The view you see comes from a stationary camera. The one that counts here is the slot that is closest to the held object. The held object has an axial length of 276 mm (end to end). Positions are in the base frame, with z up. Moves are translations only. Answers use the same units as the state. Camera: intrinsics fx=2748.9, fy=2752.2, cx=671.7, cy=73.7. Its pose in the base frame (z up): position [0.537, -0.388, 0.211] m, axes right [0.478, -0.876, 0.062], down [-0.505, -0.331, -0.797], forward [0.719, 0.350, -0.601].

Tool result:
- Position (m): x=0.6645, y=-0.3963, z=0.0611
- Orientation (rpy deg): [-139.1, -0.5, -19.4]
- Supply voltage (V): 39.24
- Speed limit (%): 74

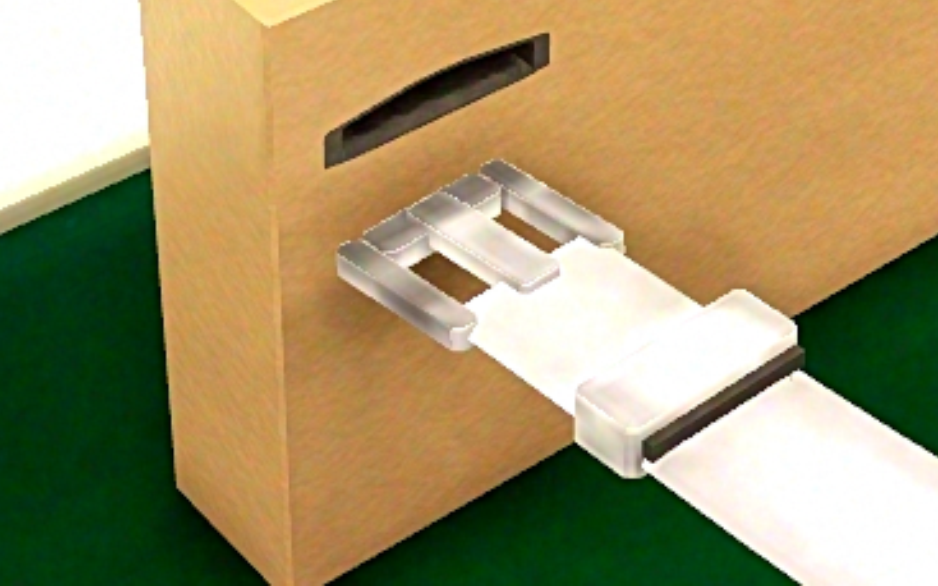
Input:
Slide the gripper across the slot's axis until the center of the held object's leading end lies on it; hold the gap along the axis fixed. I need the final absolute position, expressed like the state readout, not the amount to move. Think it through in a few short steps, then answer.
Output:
Now at x=0.6645, y=-0.3963, z=0.0611
Move by x=0.0051, y=-0.0019, z=0.0084
x: 0.6645 + 0.0051 = 0.6696
y: -0.3963 - 0.0019 = -0.3982
z: 0.0611 + 0.0084 = 0.0695
Answer: x=0.6696, y=-0.3982, z=0.0695
